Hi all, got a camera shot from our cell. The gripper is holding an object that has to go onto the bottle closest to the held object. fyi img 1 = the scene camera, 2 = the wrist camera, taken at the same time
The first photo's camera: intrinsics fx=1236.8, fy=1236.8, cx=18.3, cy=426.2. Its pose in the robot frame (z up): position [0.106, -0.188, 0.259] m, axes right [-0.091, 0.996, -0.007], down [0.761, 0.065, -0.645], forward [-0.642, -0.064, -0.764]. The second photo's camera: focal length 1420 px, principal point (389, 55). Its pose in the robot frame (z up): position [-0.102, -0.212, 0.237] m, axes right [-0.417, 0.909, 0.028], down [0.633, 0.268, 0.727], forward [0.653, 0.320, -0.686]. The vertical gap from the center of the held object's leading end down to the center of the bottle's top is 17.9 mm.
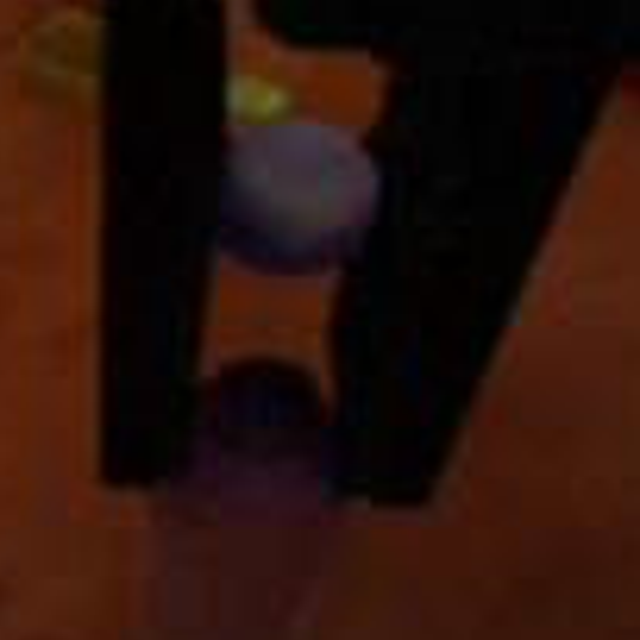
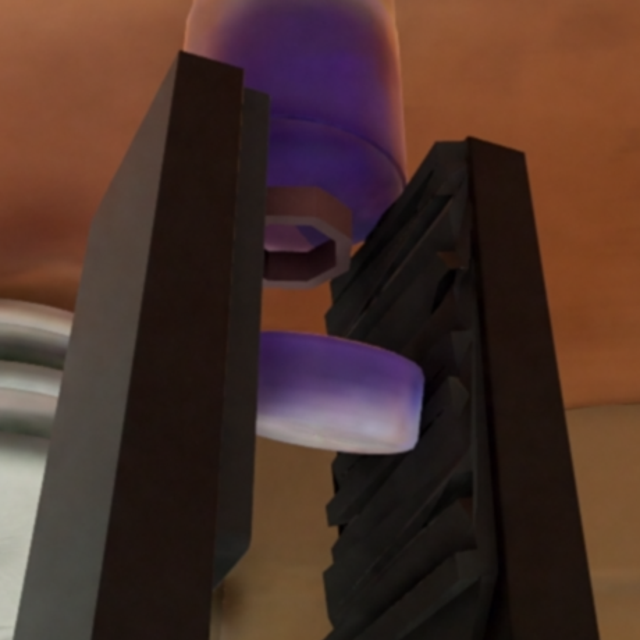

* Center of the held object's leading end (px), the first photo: (285, 215)
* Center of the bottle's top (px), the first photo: (265, 396)
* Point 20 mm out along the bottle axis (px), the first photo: (294, 267)
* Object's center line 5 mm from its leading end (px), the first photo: (292, 192)
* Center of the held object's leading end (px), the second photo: (328, 353)
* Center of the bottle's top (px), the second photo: (288, 253)
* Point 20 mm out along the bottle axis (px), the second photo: (284, 431)
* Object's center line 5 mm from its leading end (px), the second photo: (320, 410)
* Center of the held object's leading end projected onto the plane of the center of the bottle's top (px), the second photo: (328, 193)
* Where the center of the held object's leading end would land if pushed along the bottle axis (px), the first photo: (262, 330)

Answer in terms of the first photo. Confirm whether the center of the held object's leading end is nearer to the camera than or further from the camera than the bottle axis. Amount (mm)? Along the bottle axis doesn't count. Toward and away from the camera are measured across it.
Further, 10.5 mm

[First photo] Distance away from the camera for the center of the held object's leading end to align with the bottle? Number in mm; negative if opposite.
-10.5

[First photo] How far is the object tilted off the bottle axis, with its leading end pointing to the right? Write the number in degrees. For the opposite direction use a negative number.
-3

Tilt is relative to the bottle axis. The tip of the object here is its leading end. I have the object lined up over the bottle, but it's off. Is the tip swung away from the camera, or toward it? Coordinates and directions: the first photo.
Away from the camera.

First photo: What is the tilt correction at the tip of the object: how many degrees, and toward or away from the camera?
21° toward the camera

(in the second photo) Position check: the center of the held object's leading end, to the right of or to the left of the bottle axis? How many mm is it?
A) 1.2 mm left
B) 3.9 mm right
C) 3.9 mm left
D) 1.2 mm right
B

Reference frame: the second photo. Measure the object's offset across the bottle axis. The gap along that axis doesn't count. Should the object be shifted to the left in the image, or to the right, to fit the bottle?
It should be shifted to the left.

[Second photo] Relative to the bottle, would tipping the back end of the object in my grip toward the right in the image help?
Yes

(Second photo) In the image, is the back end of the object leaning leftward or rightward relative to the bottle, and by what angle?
Leftward, 8°
